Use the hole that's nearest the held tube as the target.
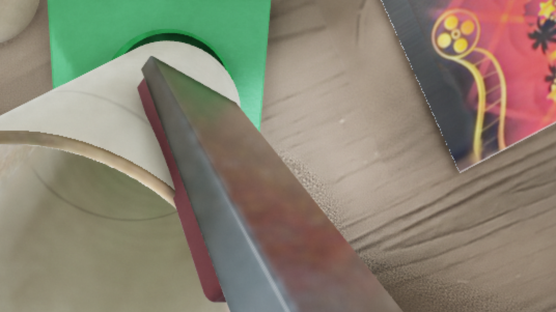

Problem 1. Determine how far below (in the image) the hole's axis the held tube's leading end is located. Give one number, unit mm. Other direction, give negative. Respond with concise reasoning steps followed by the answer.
Leading end at (170, 113), hole at (168, 99)
Gap along the axis ≈ 8.6 mm
Pushed straight in, it lands at (171, 110)
Its miss has a component of 11.3 px down in the image
Scale that way ≈ 2.16 px/mm
Offset = 11.3 / 2.16 = 5.2 mm
Final answer: 5.2
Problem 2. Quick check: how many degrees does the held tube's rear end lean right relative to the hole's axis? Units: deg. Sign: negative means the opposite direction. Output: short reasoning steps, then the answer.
Leading end at (170, 113)
50 mm back along its center line: (138, 168)
If it were straight, that would be at (158, 136)
The difference has a component of 22.2 px left
At about 3.41 px/mm, that's 22.2 / 3.41 = 6.5 mm
Its rear end leans asin(6.5 / 50) = 7° that way, so its leading end points right
Final answer: -7
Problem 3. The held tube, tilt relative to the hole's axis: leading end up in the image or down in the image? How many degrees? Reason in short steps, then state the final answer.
Leading end at (170, 113)
50 mm back along its center line: (138, 168)
If it were straight, that would be at (158, 136)
The difference has a component of 32.5 px down in the image
At about 3.3 px/mm, that's 32.5 / 3.3 = 9.8 mm
Its rear end leans asin(9.8 / 50) = 11° that way, so its leading end points up in the image
Final answer: up, 11°
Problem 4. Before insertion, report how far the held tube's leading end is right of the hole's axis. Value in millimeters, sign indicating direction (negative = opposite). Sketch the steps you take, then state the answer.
Leading end at (170, 113), hole at (168, 99)
Gap along the axis ≈ 8.6 mm
Pushed straight in, it lands at (171, 110)
Its miss has a component of 3.0 px right
Scale that way ≈ 2.15 px/mm
Offset = 3.0 / 2.15 = 1.4 mm
Final answer: 1.4
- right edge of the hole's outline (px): (235, 99)
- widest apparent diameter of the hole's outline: 136 px
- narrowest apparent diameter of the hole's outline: 133 px
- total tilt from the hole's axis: 14°
